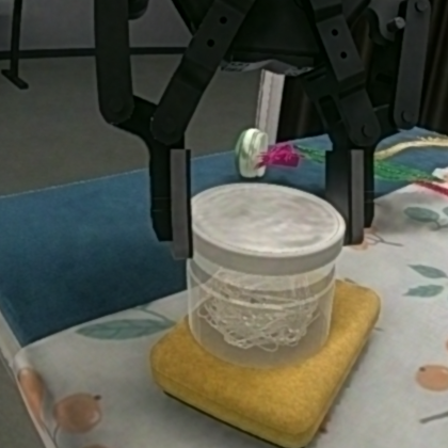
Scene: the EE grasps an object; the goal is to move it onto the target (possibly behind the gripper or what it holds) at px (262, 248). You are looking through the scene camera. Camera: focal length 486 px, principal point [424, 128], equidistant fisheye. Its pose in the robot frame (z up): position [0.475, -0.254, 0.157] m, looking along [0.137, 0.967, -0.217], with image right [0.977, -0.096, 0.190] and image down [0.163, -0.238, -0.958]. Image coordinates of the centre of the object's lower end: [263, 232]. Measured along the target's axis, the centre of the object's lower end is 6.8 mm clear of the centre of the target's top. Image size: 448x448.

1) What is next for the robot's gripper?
It's lined up and straight, so push it straight on.
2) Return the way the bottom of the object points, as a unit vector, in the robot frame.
[0.00, 0.00, -1.00]
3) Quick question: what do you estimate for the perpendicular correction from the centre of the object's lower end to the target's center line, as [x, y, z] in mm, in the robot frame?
[0.0, -0.2, 0.0]
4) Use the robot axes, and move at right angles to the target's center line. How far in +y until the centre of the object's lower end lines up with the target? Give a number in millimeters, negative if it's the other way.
-0.2
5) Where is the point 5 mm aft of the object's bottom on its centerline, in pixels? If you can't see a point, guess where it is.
[264, 220]
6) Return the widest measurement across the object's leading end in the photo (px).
159 px
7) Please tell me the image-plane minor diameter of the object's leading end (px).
76 px
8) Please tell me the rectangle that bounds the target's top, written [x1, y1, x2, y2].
[189, 215, 335, 290]
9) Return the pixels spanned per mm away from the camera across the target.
1.3
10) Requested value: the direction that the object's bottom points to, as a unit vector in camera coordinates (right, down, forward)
[-0.19, 0.96, 0.22]
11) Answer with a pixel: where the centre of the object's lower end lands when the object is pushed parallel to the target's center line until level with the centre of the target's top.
[262, 248]
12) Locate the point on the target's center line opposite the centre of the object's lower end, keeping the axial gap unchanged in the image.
[263, 232]
